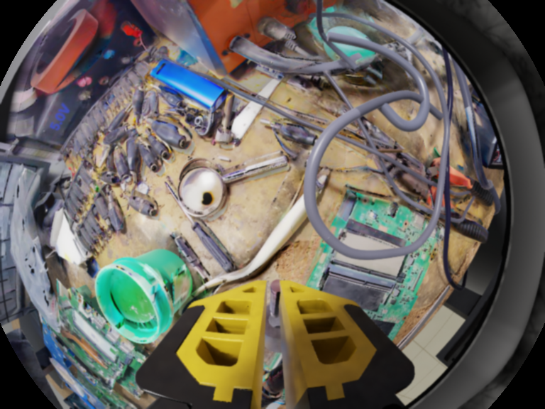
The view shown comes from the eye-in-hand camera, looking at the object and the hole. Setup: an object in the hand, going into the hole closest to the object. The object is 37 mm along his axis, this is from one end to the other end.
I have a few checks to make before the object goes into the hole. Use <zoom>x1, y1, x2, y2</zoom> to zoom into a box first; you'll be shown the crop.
<zoom>220, 270, 320, 370</zoom>
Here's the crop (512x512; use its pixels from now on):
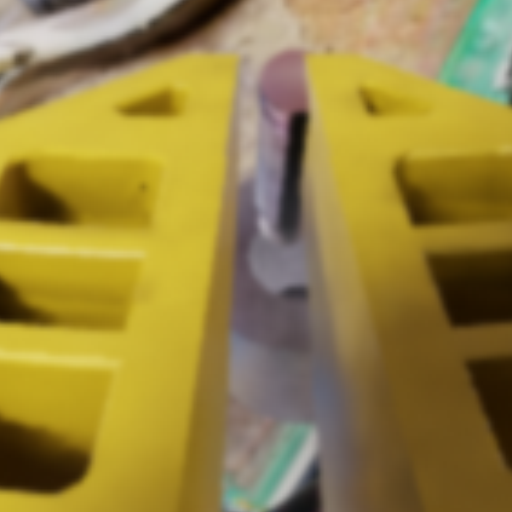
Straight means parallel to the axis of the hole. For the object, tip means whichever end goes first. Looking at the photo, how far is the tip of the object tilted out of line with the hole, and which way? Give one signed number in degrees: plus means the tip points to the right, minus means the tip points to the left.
-4°
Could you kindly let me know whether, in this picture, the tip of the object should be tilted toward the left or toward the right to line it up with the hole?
The tip should be tilted toward the right.
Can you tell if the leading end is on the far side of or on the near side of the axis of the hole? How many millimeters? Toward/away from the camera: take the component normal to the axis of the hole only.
0 mm
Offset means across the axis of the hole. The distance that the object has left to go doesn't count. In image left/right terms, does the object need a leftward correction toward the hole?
No
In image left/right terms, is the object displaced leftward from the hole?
Yes
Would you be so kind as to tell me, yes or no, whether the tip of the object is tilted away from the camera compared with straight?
Yes
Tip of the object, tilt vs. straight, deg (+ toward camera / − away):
-5°
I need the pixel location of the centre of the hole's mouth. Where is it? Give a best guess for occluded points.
[300, 254]
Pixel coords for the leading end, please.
[284, 240]
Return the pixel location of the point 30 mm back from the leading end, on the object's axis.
[295, 117]
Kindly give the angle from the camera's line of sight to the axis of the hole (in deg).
26°
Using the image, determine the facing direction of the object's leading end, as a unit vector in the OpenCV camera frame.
[-0.02, 0.81, 0.59]
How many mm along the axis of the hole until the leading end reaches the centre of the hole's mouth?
4 mm
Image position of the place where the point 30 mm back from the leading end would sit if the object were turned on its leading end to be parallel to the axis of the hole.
[274, 96]
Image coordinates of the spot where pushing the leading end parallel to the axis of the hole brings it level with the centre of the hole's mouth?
[285, 254]
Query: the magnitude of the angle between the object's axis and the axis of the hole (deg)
6°
